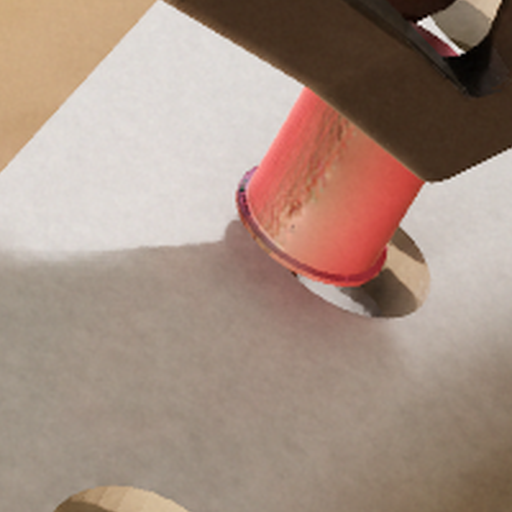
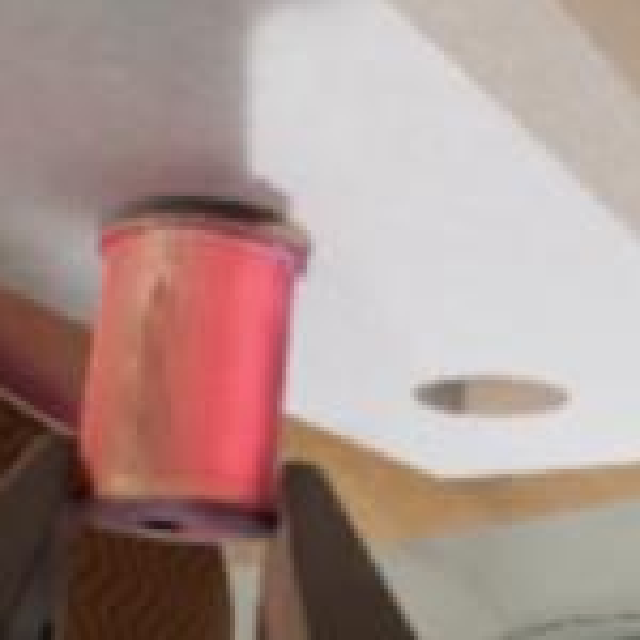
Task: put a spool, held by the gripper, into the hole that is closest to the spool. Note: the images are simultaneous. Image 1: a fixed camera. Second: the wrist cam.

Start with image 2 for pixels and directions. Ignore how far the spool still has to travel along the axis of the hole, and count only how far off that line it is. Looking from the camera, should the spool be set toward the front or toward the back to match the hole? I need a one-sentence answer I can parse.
It should be set toward the back.
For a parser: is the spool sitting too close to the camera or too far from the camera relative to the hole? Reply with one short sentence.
It is too close to the camera.
